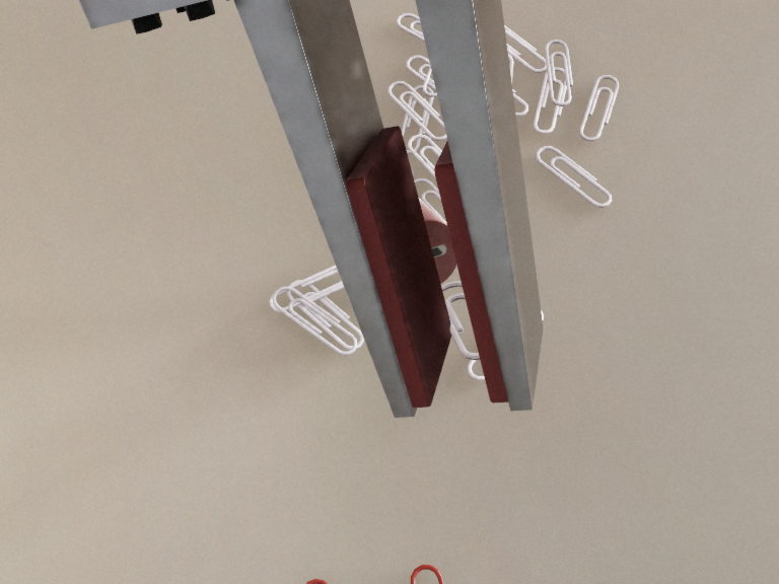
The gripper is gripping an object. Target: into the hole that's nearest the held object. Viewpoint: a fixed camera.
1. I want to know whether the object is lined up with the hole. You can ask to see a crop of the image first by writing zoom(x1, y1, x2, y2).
zoom(350, 190, 520, 360)
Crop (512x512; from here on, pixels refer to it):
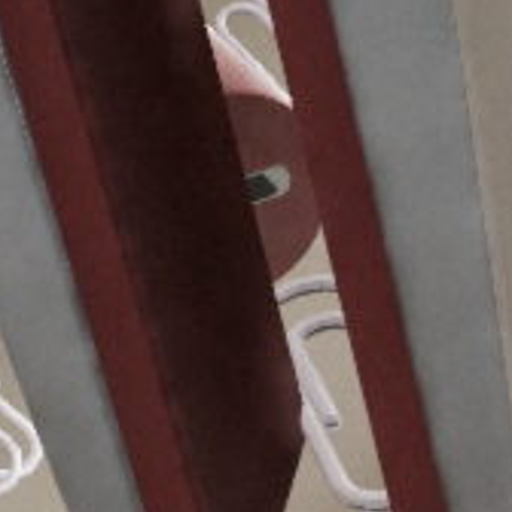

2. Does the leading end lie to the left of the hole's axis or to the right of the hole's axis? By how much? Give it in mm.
2.6 mm left

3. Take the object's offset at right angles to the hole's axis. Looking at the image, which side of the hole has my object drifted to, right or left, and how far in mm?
Left, 2.6 mm

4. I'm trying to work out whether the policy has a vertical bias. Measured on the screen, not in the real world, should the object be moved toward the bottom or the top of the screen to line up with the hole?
Bottom

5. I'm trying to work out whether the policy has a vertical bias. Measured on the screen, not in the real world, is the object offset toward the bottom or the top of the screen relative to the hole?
Top

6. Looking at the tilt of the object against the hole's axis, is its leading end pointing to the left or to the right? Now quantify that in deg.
7° right

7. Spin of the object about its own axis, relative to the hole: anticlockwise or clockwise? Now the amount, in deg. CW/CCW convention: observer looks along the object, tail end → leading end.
0°

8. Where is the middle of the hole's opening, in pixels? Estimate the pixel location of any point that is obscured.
(224, 199)

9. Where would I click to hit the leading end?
(296, 283)

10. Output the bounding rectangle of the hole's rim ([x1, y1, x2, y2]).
[170, 171, 279, 227]

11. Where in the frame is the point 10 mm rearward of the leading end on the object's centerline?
(331, 347)

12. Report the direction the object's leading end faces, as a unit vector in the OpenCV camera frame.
[-0.16, -0.43, 0.89]

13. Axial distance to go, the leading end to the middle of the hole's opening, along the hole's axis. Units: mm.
22.5 mm

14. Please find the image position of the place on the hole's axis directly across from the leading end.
(330, 316)

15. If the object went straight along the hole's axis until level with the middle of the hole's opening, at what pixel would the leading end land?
(193, 169)
